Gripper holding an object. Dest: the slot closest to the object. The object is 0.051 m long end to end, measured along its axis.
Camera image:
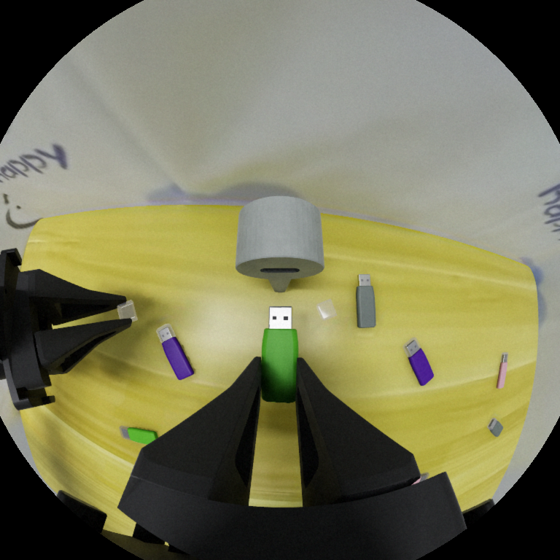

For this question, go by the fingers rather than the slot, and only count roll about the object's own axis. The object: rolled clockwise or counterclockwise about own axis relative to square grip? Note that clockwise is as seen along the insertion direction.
counterclockwise
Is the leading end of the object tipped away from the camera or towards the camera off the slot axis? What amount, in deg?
0°
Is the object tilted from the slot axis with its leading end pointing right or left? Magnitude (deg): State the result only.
right, 1°
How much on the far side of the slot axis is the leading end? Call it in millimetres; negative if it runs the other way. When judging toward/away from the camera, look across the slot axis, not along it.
0
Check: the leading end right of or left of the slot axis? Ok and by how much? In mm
right, 1 mm
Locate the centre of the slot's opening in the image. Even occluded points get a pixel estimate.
(279, 270)
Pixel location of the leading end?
(281, 306)
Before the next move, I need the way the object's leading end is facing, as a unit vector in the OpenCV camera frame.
[0.02, -0.98, 0.21]
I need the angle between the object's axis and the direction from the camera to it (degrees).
85°
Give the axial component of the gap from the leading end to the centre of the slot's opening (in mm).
19 mm
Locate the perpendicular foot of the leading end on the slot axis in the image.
(280, 306)
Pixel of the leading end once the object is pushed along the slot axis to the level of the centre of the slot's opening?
(280, 270)
